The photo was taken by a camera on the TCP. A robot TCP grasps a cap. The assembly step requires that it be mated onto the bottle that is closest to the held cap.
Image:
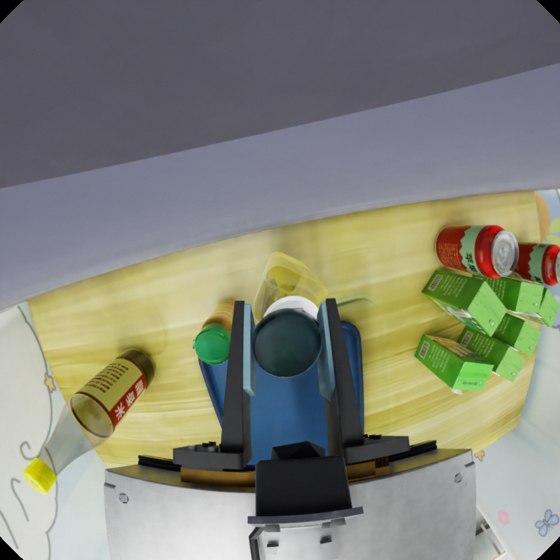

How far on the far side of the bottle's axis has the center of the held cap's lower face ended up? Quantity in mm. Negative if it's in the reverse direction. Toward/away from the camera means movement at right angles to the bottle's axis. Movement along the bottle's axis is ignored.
0.2
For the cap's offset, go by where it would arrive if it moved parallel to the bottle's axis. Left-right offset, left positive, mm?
4.2 mm
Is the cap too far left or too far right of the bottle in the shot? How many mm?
Left, 4.2 mm
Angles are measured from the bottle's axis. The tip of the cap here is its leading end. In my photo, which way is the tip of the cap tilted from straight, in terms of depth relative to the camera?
Away from the camera
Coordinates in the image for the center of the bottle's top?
(294, 336)
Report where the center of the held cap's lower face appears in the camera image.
(286, 341)
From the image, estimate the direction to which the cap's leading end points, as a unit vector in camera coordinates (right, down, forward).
[-0.03, -0.08, 1.00]
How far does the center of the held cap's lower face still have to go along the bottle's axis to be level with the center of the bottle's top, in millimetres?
4.2 mm
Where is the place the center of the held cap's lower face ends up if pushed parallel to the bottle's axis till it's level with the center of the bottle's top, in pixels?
(285, 337)
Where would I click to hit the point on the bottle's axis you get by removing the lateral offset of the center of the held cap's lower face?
(295, 339)
